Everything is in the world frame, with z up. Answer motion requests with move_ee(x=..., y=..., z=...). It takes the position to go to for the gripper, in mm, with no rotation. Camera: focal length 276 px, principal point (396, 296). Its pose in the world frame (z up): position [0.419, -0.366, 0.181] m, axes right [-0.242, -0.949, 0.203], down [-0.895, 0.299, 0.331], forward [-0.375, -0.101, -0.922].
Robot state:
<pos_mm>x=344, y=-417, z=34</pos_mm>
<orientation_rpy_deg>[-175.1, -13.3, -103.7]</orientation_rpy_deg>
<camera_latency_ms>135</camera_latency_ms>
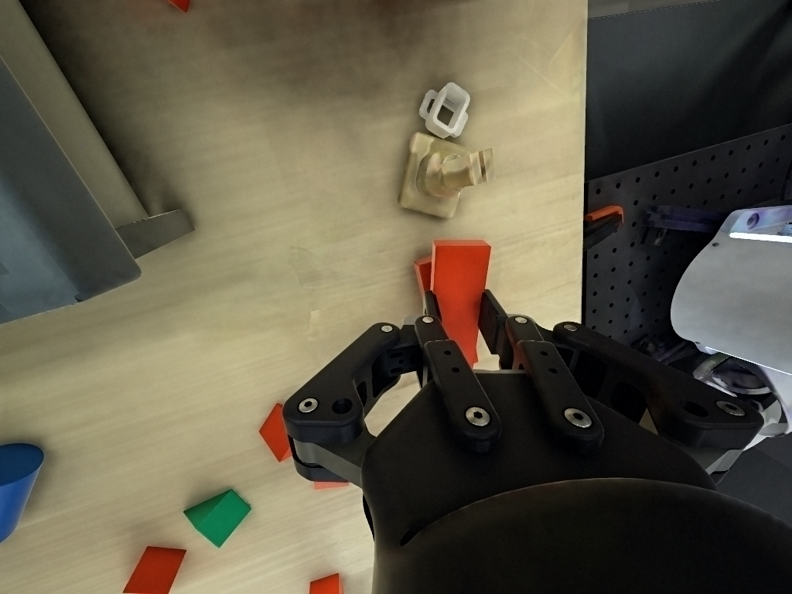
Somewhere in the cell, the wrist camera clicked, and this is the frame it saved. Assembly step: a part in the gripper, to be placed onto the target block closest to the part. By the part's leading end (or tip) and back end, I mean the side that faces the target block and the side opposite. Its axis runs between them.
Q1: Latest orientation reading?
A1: [-175.1, -13.3, -103.7]
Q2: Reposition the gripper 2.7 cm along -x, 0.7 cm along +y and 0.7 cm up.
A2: move_ee(x=317, y=-410, z=41)
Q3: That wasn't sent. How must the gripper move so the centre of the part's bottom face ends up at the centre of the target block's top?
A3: move_ee(x=329, y=-419, z=22)
